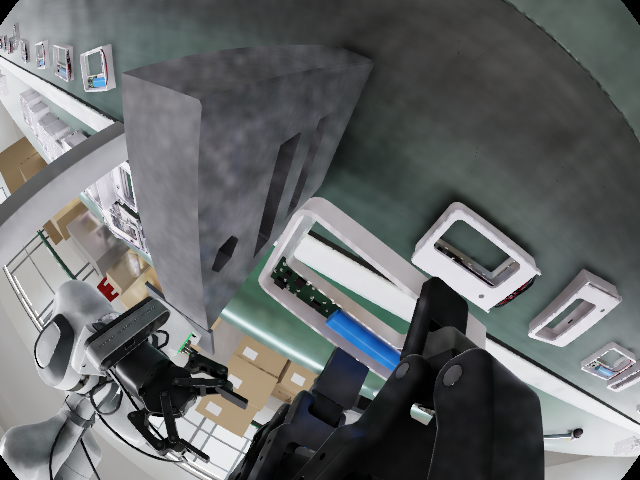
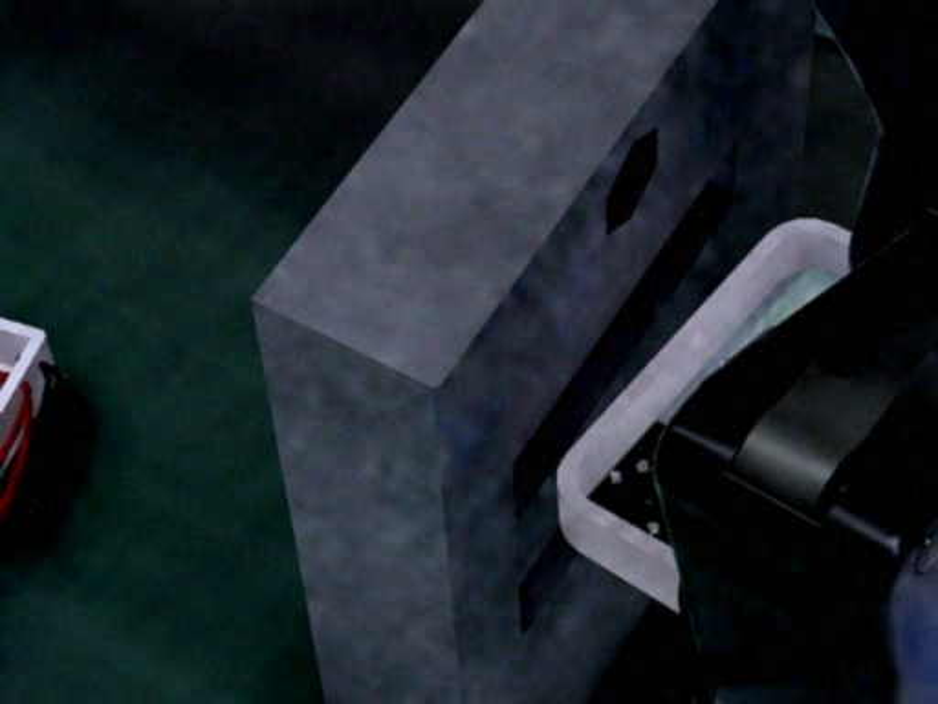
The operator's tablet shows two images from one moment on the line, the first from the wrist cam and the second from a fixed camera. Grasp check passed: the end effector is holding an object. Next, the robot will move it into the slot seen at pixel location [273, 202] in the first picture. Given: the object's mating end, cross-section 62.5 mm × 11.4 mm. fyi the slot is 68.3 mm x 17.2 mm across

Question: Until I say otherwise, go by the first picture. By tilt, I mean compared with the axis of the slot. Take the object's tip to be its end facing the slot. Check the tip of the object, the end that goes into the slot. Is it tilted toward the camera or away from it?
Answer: Toward the camera
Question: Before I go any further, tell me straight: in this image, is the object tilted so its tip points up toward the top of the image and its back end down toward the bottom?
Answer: Yes
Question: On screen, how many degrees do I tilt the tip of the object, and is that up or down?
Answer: 8°, down
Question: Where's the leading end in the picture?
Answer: [279, 243]
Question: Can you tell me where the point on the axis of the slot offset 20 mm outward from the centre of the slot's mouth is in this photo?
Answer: [311, 224]
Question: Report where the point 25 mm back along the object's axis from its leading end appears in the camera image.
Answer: [324, 277]
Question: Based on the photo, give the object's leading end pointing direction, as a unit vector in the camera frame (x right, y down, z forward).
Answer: [-0.80, -0.60, 0.00]
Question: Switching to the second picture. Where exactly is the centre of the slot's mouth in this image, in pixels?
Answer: [629, 326]
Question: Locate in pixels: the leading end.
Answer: [670, 363]
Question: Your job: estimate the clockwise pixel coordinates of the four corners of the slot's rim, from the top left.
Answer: [738, 136], [733, 204], [515, 525], [512, 463]
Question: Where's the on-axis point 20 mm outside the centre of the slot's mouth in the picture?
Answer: [747, 381]
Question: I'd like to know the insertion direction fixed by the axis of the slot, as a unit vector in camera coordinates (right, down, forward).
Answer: [-0.85, -0.41, 0.32]
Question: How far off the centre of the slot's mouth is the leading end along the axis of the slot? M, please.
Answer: 0.0119 m
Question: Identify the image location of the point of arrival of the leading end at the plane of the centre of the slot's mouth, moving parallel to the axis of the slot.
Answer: [598, 330]
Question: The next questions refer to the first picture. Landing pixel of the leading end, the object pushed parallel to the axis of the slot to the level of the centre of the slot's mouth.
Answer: [257, 230]
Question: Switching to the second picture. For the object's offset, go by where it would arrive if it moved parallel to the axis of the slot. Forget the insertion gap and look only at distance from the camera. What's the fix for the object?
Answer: Move it away from the camera.
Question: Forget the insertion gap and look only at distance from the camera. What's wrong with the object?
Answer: Too close to the camera.
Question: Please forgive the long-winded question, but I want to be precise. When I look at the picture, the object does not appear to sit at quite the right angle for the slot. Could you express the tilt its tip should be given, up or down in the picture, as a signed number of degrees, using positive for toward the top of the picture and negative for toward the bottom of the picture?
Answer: -4°
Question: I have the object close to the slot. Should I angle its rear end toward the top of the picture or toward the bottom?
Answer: Top
